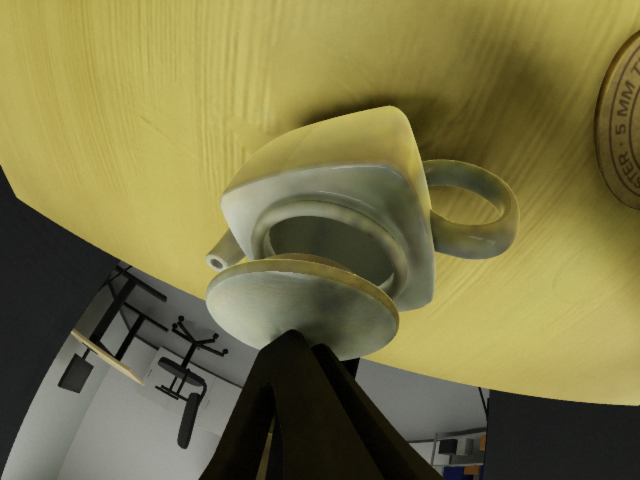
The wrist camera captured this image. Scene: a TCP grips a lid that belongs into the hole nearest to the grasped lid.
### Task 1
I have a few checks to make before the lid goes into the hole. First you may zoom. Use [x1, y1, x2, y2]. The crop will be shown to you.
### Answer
[220, 130, 500, 410]
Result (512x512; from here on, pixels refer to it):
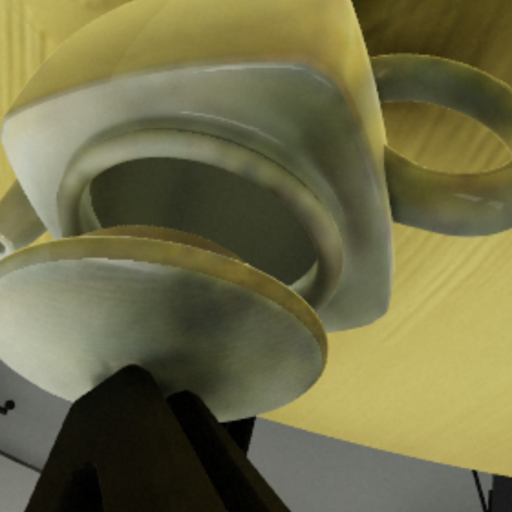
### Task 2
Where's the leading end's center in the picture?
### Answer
(156, 294)
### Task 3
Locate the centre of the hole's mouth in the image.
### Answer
(190, 258)
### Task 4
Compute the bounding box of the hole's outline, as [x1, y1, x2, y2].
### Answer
[70, 159, 318, 329]
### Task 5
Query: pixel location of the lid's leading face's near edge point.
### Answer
(178, 227)
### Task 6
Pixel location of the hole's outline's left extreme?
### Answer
(70, 215)
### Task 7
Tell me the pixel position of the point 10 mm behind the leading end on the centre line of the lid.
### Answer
(147, 347)
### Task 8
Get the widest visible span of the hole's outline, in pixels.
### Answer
256
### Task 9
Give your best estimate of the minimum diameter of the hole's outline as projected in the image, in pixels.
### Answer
157
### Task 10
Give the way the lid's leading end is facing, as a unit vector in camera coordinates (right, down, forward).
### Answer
[0.11, -0.73, 0.67]
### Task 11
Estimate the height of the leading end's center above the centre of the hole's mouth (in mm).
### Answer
3.7
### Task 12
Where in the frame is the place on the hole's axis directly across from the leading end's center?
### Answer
(184, 276)
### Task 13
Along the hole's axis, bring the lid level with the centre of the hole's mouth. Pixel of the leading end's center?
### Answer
(162, 277)
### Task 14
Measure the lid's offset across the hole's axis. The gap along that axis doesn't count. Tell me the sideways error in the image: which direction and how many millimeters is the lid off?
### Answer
Left, 3.2 mm
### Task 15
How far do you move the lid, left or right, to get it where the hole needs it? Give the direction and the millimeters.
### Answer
3.2 mm right
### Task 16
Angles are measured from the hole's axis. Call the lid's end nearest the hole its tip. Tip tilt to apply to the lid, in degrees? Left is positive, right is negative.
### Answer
-9°
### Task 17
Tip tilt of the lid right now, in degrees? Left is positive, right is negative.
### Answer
+9°
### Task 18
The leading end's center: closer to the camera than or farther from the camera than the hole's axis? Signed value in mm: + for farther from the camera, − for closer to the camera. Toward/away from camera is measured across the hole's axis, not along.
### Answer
7.6
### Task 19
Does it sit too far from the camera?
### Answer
Yes.
